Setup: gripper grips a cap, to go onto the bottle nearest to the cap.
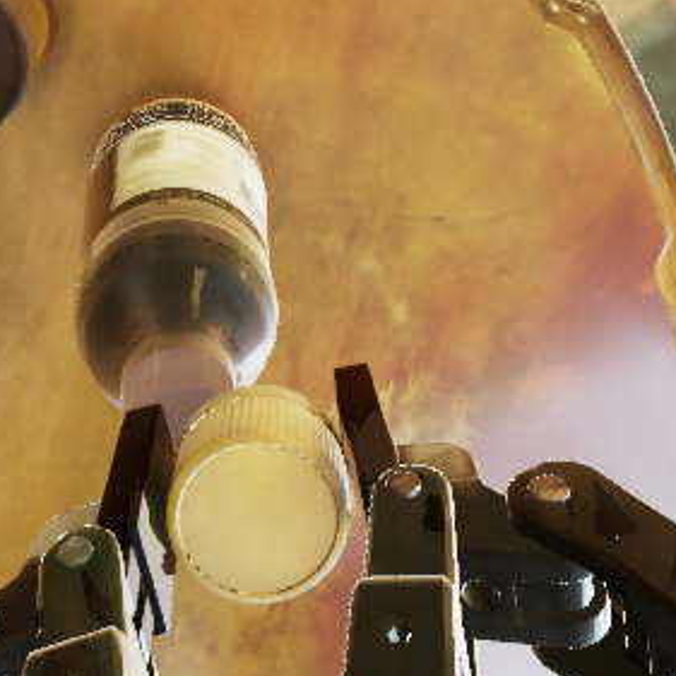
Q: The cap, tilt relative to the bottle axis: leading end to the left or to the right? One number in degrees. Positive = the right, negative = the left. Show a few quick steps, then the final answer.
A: Leading end at (259, 466)
20 mm back along its center line: (259, 523)
If it were straight, that would be at (272, 537)
The difference has a component of 11.7 px to the left
At about 5.84 px/mm, that's 11.7 / 5.84 = 2.0 mm
Its back end leans asin(2.0 / 20) = 6° that way, so its leading end points to the right
Final answer: 6
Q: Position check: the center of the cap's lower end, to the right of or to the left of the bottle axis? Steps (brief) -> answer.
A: Leading end at (259, 466), bottle at (186, 441)
Gap along the axis ≈ 10.1 mm
Pushed straight on, it lands at (254, 436)
Its miss has a component of 68.3 px to the right
Scale that way ≈ 4.89 px/mm
Offset = 68.3 / 4.89 = 14.0 mm
Final answer: right
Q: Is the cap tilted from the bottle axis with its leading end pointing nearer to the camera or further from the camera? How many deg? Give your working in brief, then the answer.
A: Leading end at (259, 466)
20 mm back along its center line: (259, 523)
If it were straight, that would be at (272, 537)
The difference has a component of 13.8 px nearer to the camera
At about 4.9 px/mm, that's 13.8 / 4.9 = 2.8 mm
Its back end leans asin(2.8 / 20) = 8° that way, so its leading end points further from the camera
Final answer: further, 8°
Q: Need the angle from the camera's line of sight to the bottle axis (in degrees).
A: 34°
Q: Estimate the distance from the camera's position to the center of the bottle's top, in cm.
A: 18.0 cm
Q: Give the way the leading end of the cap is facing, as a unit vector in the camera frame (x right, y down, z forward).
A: [0.01, -0.14, 0.99]
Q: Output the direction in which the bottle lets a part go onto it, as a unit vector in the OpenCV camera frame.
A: [-0.11, -0.27, 0.96]
